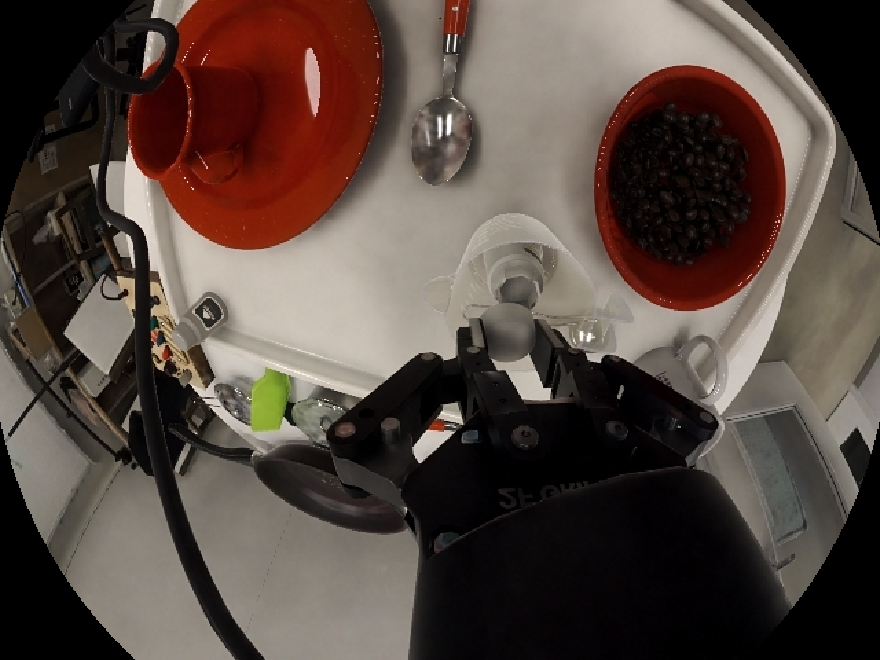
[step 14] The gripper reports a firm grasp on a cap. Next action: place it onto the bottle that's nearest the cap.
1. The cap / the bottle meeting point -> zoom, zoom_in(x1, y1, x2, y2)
zoom_in(450, 220, 590, 360)
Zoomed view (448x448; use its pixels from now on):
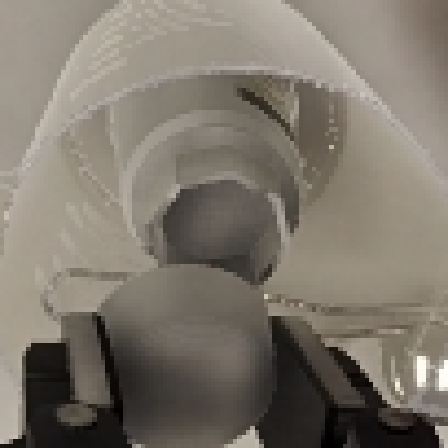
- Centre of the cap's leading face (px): (179, 339)
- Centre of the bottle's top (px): (219, 237)
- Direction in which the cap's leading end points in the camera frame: [0.03, -0.65, 0.76]
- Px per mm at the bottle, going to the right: 5.6
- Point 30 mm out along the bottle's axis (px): (232, 332)
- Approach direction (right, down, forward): [0.15, -0.58, 0.80]
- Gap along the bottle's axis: 14.3 mm
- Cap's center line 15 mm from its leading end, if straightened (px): (181, 393)
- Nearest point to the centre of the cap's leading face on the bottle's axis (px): (225, 278)
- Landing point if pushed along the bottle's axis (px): (177, 295)

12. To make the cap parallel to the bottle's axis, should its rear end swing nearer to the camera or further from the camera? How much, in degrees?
Nearer, 6°

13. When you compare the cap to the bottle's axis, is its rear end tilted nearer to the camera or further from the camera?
Further

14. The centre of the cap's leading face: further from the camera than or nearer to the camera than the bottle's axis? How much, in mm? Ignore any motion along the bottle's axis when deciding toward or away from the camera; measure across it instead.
Further, 11.4 mm

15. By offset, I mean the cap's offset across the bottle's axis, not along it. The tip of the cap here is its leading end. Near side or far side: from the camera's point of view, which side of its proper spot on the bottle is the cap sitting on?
Far side
